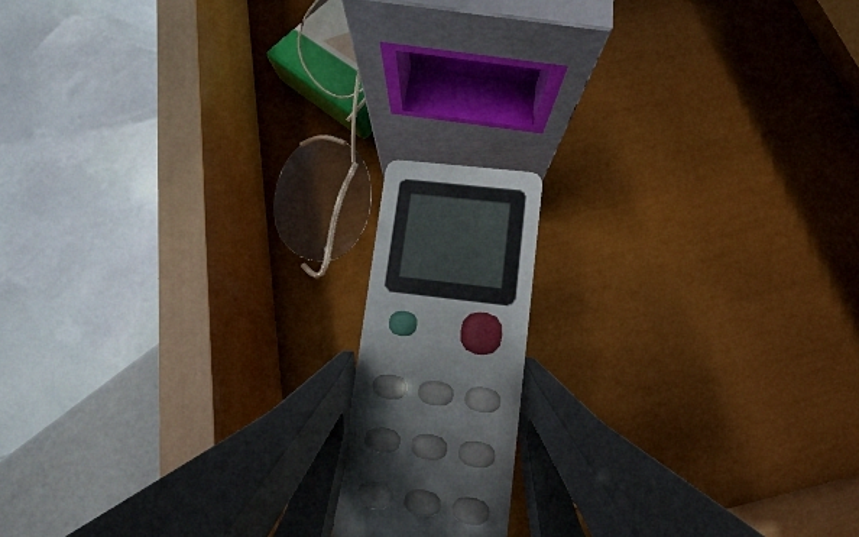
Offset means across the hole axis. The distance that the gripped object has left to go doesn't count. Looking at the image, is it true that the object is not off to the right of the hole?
No
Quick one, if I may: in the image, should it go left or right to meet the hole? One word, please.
left
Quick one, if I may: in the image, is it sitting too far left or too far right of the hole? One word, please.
right
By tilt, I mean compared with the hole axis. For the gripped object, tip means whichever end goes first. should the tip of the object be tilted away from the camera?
yes
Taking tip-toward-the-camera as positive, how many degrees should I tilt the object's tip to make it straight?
-10 degrees
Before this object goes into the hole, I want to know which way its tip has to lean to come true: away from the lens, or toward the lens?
Away from the lens
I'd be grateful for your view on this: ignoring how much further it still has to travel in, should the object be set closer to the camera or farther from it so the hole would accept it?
farther
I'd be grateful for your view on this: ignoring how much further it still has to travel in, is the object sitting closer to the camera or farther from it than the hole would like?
closer
